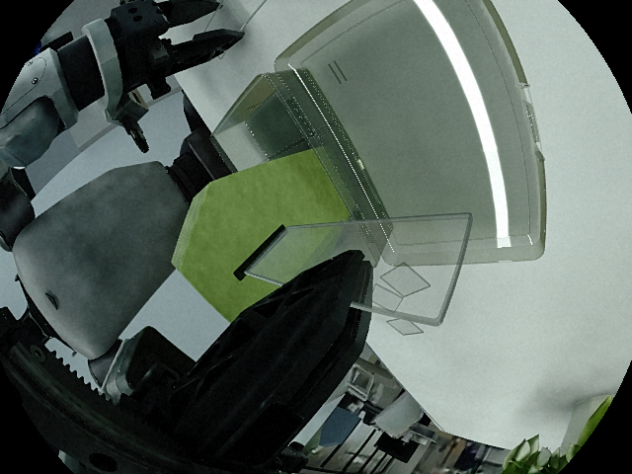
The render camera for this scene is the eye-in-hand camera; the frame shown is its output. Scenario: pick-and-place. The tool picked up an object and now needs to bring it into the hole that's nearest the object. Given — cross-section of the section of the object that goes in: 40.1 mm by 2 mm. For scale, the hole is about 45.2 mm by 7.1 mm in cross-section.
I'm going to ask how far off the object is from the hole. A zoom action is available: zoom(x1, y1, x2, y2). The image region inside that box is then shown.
zoom(200, 110, 560, 470)
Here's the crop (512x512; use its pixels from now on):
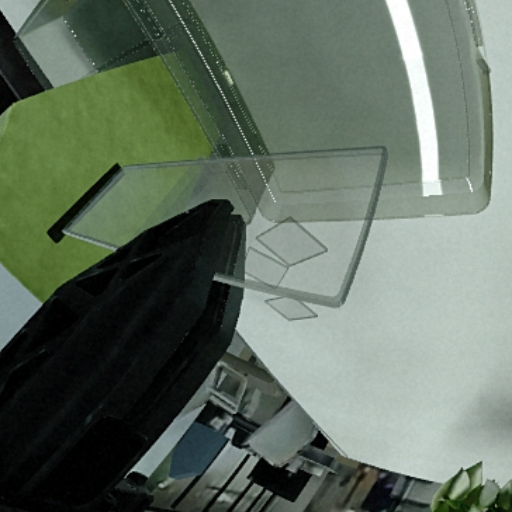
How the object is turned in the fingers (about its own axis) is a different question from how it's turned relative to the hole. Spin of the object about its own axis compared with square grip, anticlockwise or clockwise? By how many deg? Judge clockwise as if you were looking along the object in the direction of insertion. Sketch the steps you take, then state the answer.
Across its leading end, its midline runs from (63, 232) to (124, 167)
Square in the fingers, that would run from (62, 231) to (125, 167)
So it's rolled about 1° anticlockwise
Answer: 1° anticlockwise
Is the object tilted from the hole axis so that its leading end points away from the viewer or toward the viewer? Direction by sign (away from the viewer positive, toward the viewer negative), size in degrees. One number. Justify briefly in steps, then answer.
If it were straight, the object would be seen about 28° from end-on
It's seen about 27° from end-on
Its tail end leans 28 - 27 = 1° toward the viewer, so its leading end points away from the viewer
Answer: 1
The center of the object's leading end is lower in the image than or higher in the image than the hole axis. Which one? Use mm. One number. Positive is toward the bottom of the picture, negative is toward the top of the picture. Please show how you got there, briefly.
Leading end at (94, 198), hole at (87, 201)
Gap along the axis ≈ 3.0 mm
Pushed straight in, it lands at (91, 197)
Its miss has a component of 4.0 px toward the top of the picture
Scale that way ≈ 2.32 px/mm
Offset = 4.0 / 2.32 = 1.7 mm
Answer: -1.7
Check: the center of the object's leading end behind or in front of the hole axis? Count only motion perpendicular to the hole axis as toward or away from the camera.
behind
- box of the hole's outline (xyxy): [45, 162, 125, 244]
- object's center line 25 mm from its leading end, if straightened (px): (127, 200)
